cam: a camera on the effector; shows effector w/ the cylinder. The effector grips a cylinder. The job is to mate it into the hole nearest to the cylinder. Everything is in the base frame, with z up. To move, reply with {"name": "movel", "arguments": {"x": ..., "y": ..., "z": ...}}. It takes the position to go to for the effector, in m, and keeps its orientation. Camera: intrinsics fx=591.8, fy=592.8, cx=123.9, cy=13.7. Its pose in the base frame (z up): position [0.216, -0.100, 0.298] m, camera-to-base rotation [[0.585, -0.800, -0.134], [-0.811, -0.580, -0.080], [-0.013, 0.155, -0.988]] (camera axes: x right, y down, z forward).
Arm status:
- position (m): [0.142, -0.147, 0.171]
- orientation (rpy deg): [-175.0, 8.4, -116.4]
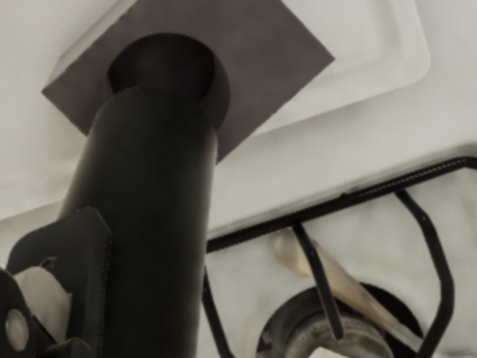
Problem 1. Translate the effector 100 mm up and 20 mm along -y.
{"name": "movel", "arguments": {"x": 0.142, "y": -0.167, "z": 0.271}}
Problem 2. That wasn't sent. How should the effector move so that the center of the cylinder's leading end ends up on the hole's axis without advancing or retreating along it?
{"name": "movel", "arguments": {"x": 0.153, "y": -0.145, "z": 0.171}}
